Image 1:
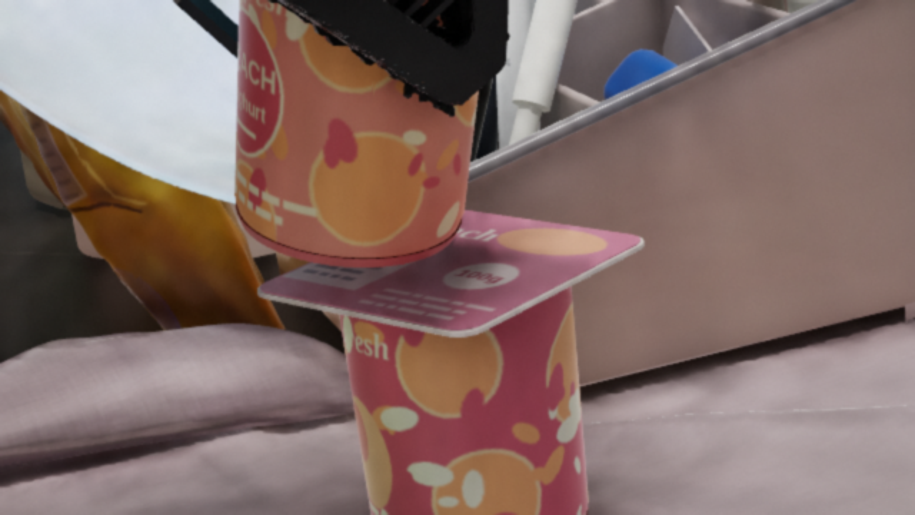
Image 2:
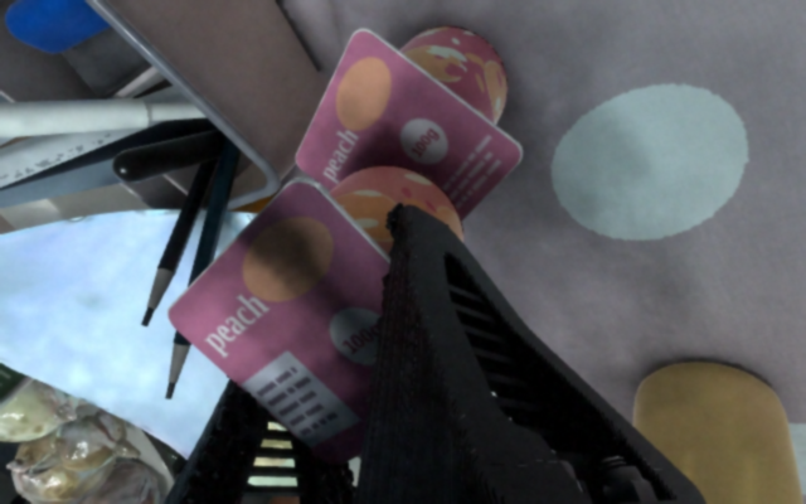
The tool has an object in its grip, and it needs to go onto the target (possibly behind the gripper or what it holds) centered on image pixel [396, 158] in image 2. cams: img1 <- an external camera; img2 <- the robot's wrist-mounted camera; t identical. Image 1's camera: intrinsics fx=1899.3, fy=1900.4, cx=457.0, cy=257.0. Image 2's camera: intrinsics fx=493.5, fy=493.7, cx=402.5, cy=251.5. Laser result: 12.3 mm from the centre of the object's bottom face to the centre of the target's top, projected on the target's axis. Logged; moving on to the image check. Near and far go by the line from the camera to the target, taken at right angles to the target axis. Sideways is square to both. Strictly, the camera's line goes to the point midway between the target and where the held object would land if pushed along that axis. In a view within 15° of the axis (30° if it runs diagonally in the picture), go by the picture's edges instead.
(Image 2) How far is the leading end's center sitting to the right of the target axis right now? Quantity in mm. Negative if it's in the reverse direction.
13.1

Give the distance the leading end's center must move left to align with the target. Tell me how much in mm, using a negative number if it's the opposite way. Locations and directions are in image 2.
13.1

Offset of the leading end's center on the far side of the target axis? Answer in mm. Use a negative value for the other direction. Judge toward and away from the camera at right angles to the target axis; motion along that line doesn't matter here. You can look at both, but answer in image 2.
16.0

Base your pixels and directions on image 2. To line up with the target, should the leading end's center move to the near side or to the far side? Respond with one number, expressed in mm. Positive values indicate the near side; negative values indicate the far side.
16.0

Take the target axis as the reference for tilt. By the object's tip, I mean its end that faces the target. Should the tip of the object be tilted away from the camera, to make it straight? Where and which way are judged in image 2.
No

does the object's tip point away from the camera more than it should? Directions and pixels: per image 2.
yes
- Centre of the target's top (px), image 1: [451, 262]
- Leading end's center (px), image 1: [348, 219]
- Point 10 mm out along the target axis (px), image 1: [446, 218]
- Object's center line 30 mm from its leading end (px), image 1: [358, 88]
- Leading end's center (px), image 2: [395, 229]
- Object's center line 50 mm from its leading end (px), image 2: [340, 313]
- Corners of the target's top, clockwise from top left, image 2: [358, 19], [530, 154], [424, 260], [290, 162]
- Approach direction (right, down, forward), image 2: [0.36, -0.63, 0.69]
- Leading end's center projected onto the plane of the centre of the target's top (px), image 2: [407, 209]
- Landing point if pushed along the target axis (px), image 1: [356, 273]
